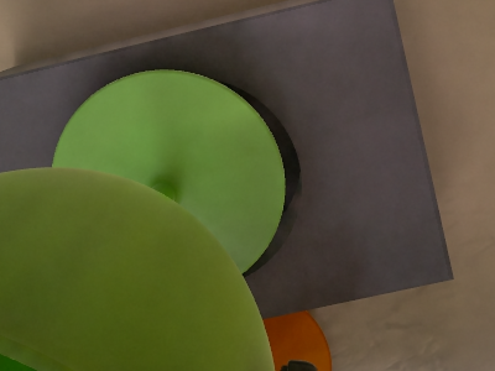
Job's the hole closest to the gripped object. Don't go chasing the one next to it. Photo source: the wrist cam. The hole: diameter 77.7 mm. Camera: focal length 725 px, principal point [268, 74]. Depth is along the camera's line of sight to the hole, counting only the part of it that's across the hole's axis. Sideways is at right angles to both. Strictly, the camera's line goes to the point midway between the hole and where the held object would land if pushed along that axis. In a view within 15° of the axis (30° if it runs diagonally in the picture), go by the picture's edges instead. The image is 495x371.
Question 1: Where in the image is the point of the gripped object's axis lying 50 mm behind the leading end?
[134, 244]
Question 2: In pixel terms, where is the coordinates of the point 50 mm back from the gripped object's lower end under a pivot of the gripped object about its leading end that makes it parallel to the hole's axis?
[134, 244]
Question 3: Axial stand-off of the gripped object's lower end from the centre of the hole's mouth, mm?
21.1 mm
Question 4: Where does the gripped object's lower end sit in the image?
[168, 185]
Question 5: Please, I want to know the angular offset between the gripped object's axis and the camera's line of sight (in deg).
20.0°
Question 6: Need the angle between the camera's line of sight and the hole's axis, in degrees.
19.2°
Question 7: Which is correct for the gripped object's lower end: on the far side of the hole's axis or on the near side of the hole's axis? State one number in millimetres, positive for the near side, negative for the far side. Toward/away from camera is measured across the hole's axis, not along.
3.9
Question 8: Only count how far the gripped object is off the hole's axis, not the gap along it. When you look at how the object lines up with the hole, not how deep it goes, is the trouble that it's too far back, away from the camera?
No
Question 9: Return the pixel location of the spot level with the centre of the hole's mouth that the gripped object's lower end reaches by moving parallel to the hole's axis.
[178, 166]
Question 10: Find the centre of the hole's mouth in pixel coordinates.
[191, 185]
